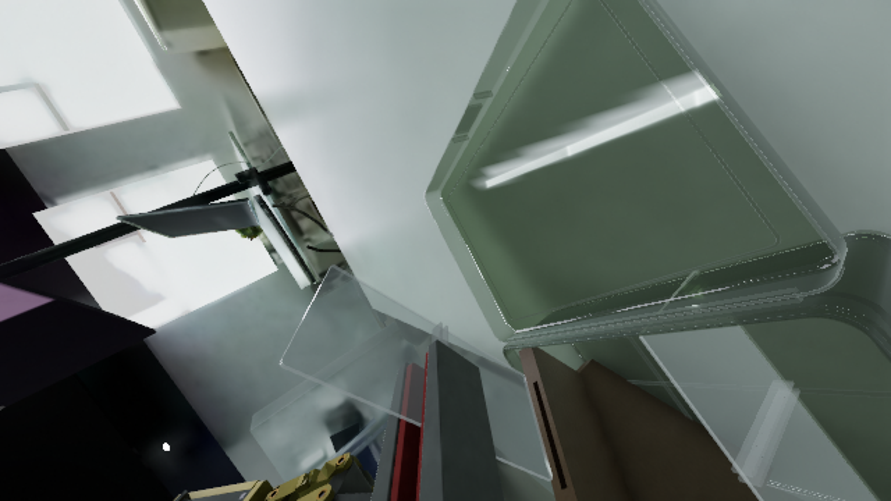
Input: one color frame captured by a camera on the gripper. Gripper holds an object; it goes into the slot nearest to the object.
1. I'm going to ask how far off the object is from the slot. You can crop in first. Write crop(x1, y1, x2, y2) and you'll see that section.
crop(220, 121, 600, 501)
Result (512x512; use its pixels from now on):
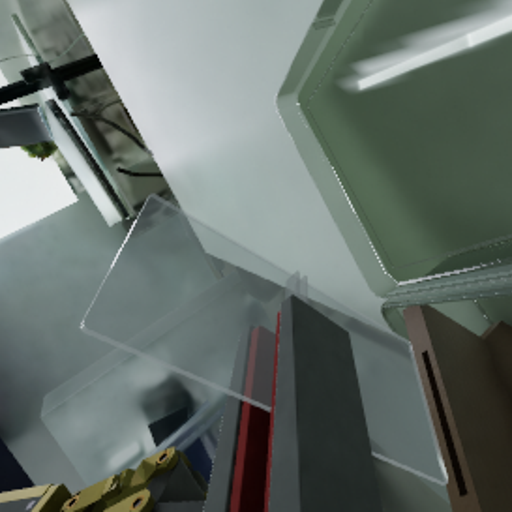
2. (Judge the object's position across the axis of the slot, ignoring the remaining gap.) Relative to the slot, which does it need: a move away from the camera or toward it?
away
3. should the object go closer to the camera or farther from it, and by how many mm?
farther from the camera, 3.3 mm
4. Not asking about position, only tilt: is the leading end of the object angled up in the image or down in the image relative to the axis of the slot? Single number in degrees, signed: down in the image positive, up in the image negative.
0
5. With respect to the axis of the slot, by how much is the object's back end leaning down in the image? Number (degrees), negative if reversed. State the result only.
0
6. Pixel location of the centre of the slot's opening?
[441, 413]
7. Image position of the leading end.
[425, 404]
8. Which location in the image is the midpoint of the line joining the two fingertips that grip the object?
[294, 342]
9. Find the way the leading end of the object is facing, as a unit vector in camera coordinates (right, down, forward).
[0.77, 0.53, 0.34]
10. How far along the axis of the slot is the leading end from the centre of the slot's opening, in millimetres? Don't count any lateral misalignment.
11.9 mm
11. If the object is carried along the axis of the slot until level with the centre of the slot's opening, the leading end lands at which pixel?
[449, 415]
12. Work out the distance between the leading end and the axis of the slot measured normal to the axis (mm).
3.4 mm
